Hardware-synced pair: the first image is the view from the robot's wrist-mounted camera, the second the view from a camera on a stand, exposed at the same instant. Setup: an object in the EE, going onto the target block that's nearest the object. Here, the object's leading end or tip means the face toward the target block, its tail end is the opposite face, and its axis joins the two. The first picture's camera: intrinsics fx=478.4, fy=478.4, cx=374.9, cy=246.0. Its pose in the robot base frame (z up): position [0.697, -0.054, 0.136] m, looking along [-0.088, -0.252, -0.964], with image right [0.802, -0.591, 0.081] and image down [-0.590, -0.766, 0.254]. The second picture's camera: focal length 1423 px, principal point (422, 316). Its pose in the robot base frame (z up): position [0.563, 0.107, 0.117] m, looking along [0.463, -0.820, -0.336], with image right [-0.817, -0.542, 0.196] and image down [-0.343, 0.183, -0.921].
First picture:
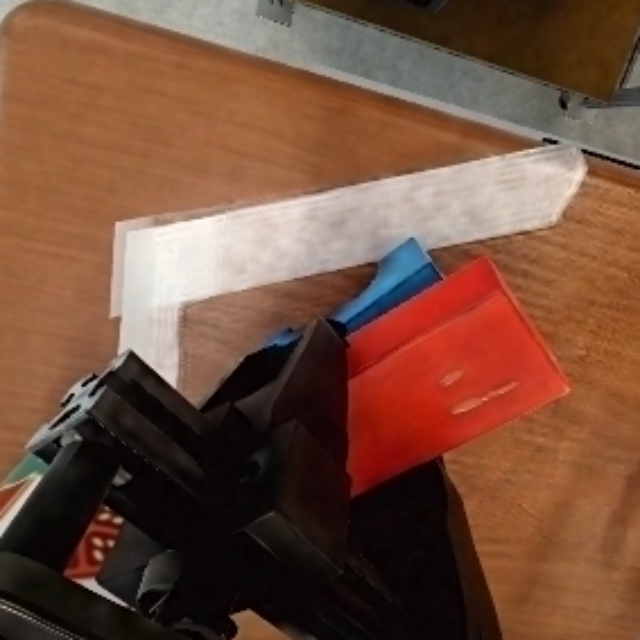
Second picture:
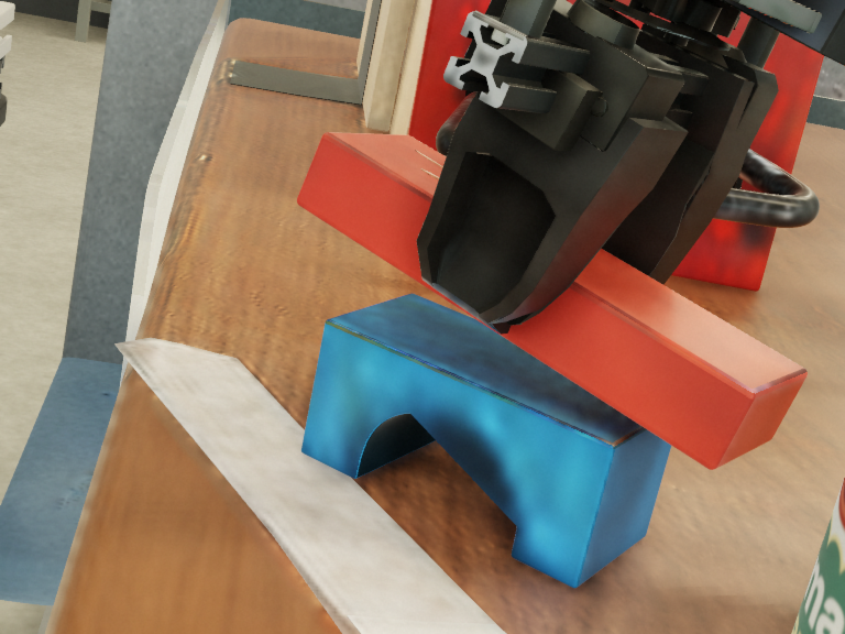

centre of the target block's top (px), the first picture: (367, 372)
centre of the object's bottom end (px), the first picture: (350, 395)
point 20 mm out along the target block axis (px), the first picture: (373, 420)
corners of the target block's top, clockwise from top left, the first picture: (236, 399), (430, 259), (495, 346), (310, 475)
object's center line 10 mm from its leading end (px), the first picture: (348, 428)
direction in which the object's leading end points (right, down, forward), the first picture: [0.00, -0.42, 0.91]
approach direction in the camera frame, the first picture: [-0.08, -0.25, 0.96]
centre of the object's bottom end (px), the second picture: (525, 320)
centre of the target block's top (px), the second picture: (503, 360)
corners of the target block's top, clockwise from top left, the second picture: (321, 318), (411, 290), (687, 404), (615, 447)
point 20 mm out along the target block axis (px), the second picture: (527, 255)
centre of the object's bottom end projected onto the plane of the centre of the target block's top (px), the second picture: (513, 371)
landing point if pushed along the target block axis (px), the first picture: (349, 373)
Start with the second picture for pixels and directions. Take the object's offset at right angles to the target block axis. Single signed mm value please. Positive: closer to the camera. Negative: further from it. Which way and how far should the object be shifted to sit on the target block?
-4
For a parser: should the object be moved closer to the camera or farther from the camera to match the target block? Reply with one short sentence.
It should be moved farther from the camera.
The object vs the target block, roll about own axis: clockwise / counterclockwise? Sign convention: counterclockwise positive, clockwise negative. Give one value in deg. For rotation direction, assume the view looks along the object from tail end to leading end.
-1
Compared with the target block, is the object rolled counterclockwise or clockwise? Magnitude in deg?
clockwise, 1 deg
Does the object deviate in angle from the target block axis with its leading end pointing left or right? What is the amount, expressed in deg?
left, 11 deg
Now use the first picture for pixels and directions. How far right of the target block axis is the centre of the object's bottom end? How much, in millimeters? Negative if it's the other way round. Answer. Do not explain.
-5
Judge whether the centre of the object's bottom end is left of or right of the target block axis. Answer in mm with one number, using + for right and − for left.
-5
